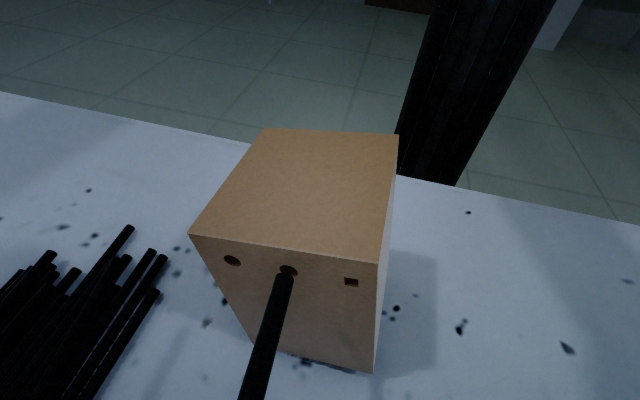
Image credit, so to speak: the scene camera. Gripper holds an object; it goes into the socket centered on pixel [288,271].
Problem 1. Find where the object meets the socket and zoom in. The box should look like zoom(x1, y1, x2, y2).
zoom(130, 130, 400, 400)
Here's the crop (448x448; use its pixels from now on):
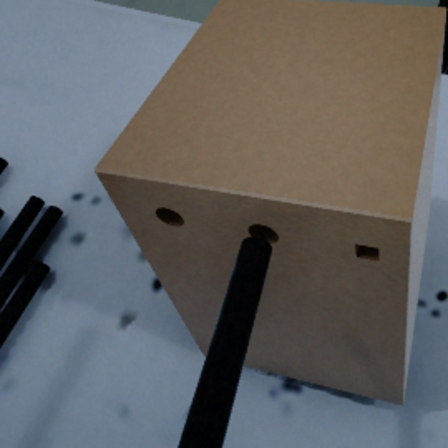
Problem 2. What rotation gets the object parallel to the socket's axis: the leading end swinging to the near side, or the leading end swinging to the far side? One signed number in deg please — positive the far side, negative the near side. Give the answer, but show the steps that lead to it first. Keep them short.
If it were straight, the object would be seen about 62° from end-on
It's seen about 55° from end-on
Its back end leans 62 - 55 = 7° to the near side, so its leading end points to the far side
Answer: -7
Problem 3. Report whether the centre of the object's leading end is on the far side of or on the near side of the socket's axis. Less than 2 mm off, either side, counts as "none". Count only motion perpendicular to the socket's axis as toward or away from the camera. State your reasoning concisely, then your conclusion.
Leading end at [256, 246], socket at [263, 234]
Gap along the axis ≈ 6.3 mm
Pushed straight in, it lands at [270, 213]
Its miss has a component of 21.9 px to the near side
Scale that way ≈ 3.19 px/mm
Offset = 21.9 / 3.19 = 6.9 mm
Answer: near side
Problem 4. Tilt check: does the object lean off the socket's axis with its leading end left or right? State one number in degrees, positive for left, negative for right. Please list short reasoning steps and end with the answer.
Leading end at [256, 246]
20 mm back along its center line: [218, 382]
If it were straight, that would be at [202, 383]
The difference has a component of 14.5 px right
At about 8.15 px/mm, that's 14.5 / 8.15 = 1.8 mm
Its back end leans asin(1.8 / 20) = 5° that way, so its leading end points left
Answer: 5
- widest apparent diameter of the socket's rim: 32 px
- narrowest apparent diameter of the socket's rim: 16 px
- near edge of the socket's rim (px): [266, 226]
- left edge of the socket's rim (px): [248, 228]
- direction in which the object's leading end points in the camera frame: [0.15, -0.63, 0.77]
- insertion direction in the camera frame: [0.26, -0.68, 0.69]
